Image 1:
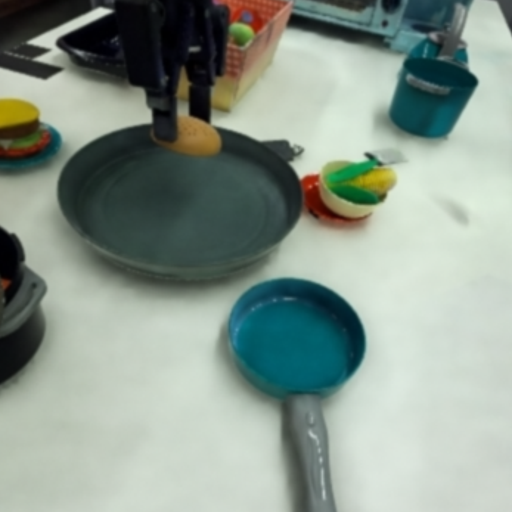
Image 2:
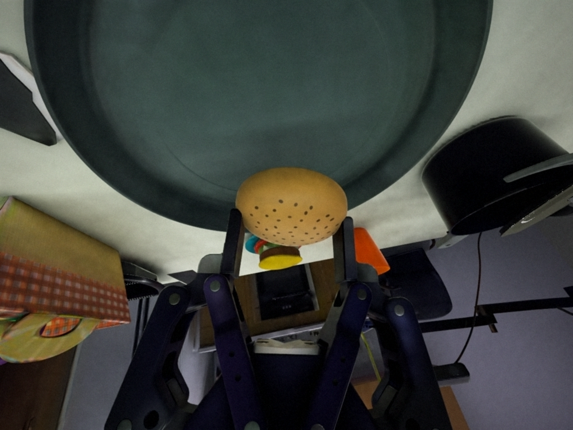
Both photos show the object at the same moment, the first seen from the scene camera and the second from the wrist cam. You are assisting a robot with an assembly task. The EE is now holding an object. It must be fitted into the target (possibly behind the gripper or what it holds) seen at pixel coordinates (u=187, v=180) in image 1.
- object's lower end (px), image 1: (186, 142)
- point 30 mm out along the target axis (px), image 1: (186, 154)
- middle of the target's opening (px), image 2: (283, 155)
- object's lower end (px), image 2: (291, 204)
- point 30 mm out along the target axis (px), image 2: (290, 188)
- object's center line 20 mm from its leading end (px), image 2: (289, 231)
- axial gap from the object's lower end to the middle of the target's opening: 41.6 mm
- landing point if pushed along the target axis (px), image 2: (280, 156)
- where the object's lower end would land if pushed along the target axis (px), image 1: (186, 179)

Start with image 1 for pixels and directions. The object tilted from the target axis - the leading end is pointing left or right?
left

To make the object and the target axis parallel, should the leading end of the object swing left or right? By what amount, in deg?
right, 10°

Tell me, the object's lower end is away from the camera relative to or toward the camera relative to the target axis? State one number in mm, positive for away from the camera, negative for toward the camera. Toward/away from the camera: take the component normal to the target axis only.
2.1

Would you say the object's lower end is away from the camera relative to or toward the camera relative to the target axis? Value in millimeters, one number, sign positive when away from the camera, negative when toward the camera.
2.1

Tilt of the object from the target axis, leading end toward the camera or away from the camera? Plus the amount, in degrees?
toward, 11°
